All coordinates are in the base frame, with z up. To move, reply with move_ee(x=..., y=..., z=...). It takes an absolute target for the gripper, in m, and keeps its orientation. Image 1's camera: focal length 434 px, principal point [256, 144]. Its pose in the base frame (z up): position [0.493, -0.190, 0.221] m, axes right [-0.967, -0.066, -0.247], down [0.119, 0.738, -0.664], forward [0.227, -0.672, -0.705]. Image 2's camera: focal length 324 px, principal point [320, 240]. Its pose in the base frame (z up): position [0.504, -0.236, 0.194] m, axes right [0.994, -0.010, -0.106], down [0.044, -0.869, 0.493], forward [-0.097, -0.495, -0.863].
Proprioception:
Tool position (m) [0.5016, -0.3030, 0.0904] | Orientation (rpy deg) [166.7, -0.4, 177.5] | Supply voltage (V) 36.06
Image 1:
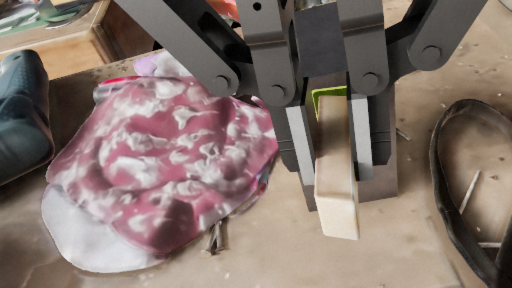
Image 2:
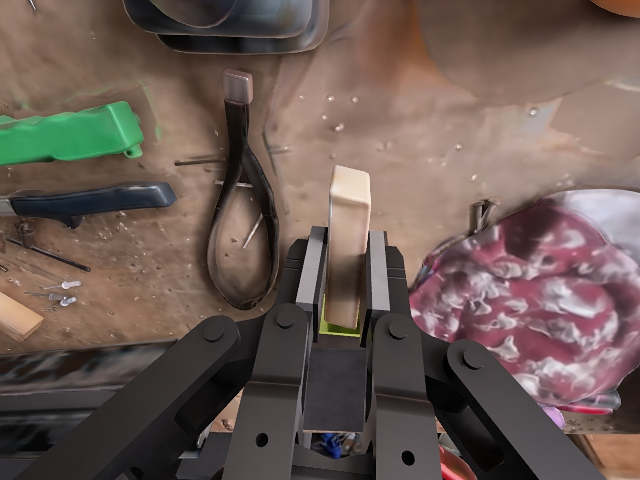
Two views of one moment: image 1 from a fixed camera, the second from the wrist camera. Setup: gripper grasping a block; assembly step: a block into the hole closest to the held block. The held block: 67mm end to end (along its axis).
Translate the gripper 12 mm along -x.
move_ee(x=0.4896, y=-0.3030, z=0.0904)
